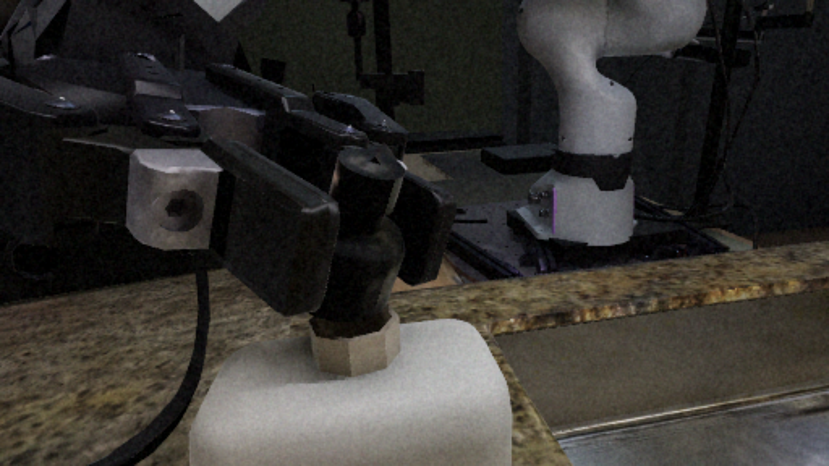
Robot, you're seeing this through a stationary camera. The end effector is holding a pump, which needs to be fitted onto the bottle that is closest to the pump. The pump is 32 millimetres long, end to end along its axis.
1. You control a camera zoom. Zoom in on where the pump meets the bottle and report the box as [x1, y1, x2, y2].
[210, 110, 510, 410]
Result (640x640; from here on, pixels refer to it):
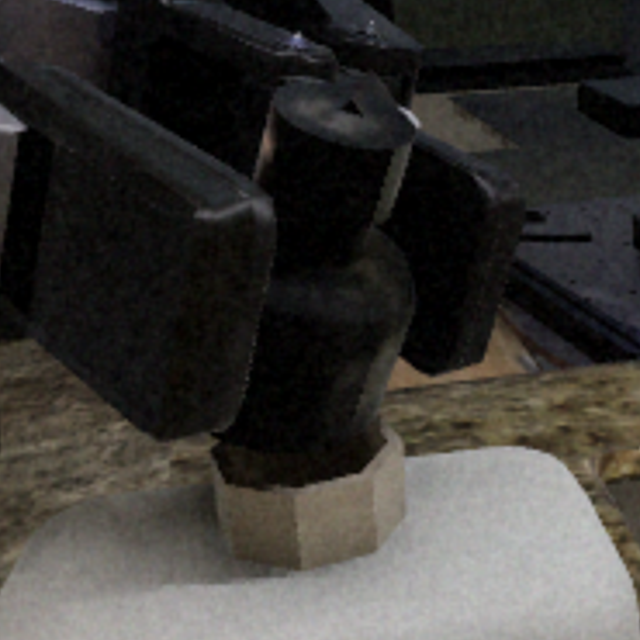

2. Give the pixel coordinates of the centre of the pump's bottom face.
[271, 377]

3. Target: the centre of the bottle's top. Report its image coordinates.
[306, 445]

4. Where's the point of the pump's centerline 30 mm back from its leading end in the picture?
[346, 117]

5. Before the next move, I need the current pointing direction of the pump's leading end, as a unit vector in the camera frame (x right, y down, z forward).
[-0.30, 0.82, 0.48]

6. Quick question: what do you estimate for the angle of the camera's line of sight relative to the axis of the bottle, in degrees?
62 deg

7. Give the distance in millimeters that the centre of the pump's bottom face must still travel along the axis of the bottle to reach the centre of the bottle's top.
7.0 mm

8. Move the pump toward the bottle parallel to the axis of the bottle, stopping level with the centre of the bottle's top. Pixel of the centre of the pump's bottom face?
[277, 438]

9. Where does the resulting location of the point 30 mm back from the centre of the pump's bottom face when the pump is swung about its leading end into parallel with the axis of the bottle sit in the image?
[241, 85]

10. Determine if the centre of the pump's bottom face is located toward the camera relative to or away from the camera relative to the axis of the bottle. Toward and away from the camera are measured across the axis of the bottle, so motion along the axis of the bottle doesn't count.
Away

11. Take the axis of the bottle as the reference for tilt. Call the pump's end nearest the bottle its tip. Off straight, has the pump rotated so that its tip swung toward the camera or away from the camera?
Away from the camera

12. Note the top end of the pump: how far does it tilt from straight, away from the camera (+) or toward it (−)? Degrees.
-15°

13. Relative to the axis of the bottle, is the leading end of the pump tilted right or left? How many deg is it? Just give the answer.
Left, 17 deg

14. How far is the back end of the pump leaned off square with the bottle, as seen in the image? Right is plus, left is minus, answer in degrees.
17°
